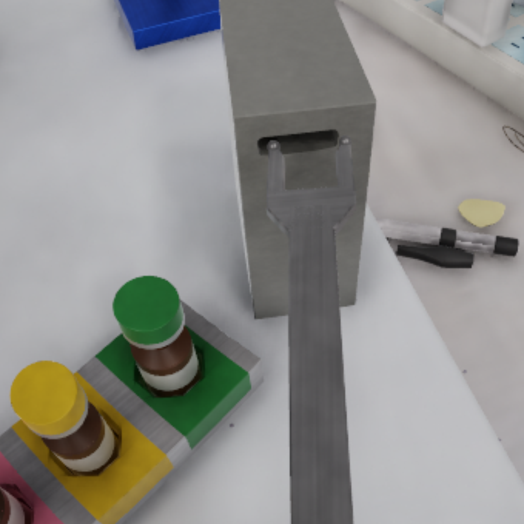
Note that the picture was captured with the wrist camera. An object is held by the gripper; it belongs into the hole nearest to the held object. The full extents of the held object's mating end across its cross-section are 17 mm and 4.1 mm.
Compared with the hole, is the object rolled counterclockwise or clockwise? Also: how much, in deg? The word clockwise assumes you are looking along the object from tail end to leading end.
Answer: Counterclockwise, 5°

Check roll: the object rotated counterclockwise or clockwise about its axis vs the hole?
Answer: Counterclockwise

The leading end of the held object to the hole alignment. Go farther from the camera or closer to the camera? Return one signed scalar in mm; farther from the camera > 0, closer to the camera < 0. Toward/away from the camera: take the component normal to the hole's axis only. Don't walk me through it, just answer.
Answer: 10

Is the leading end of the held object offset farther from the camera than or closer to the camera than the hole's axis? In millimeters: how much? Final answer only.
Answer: Closer, 10 mm

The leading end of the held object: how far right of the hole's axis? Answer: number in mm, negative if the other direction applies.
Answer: 2

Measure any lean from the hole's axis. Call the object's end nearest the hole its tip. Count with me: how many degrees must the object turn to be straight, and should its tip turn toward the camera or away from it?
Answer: 2 degrees, toward the camera.

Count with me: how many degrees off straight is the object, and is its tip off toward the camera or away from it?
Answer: 2 degrees, away from the camera.

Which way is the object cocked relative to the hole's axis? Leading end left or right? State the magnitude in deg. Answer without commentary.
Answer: Right, 9°

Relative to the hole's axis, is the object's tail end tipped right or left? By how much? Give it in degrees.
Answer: Left, 9°

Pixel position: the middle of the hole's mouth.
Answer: [298, 143]

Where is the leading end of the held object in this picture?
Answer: [309, 140]

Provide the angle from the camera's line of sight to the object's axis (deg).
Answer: 42°
